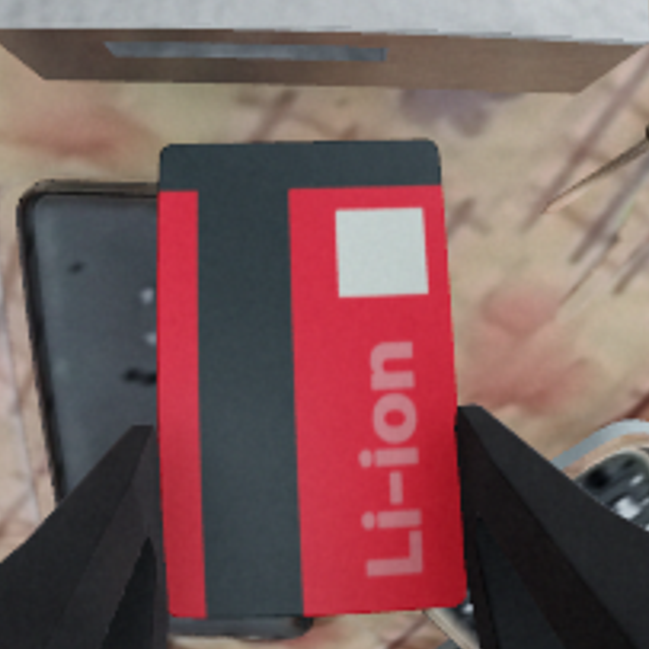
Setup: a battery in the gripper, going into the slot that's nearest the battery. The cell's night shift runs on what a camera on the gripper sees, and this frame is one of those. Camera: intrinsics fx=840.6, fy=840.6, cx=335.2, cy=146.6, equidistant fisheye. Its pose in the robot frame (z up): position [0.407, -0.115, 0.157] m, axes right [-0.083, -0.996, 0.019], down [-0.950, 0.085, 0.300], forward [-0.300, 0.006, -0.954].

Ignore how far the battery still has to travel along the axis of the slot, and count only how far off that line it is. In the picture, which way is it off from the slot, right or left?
right
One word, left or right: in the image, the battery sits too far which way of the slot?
right
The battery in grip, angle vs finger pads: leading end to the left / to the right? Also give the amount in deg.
right, 2°
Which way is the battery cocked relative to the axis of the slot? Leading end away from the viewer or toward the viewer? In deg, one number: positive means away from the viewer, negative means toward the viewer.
10
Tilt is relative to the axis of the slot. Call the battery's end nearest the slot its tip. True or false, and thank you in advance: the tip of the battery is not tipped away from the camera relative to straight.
False
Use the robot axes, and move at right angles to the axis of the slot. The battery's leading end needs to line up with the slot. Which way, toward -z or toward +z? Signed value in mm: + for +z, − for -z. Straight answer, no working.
0.3
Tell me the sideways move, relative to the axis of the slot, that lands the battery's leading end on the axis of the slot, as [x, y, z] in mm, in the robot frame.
[1.1, 8.0, 0.3]
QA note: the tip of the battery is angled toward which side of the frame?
Left
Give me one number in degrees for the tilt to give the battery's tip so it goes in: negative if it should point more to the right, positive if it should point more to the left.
-3°
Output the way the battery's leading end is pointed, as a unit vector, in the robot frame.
[0.81, -0.04, -0.59]
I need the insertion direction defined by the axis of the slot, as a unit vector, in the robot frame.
[0.89, -0.10, -0.45]
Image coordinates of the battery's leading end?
[299, 147]
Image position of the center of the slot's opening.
[245, 51]
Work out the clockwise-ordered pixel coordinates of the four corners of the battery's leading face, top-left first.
[159, 143], [438, 137], [431, 151], [165, 156]
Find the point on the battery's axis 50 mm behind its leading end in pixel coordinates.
[311, 510]
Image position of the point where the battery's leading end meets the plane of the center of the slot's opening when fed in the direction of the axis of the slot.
[301, 53]
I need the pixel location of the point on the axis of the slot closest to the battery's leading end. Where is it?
[241, 145]
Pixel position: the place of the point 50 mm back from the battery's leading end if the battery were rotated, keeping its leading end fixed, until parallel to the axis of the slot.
[291, 499]
